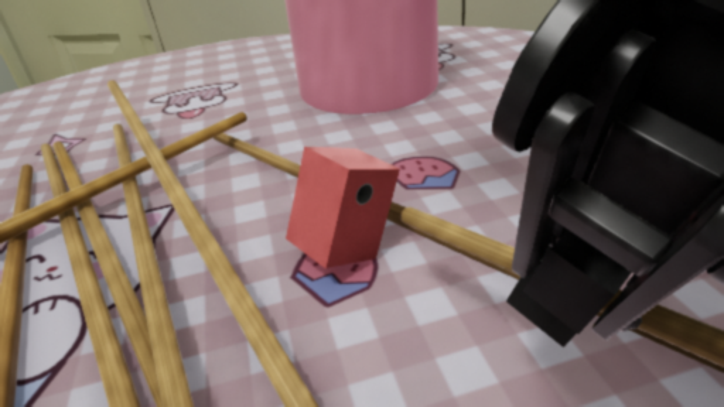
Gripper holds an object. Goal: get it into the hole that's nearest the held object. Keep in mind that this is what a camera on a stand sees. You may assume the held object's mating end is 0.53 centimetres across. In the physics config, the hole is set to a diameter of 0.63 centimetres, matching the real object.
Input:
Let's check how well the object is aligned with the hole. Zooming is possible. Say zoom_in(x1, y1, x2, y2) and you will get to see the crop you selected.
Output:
zoom_in(300, 110, 460, 270)
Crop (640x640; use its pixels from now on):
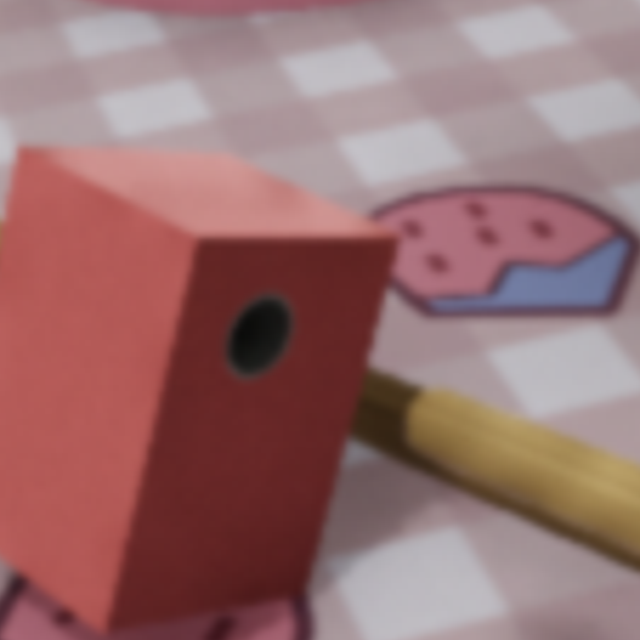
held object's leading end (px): (422, 416)
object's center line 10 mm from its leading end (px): (527, 461)
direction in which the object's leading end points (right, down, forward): [-0.67, -0.29, 0.68]
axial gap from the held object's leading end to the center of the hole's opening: 17.2 mm
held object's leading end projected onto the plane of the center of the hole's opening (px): (263, 330)
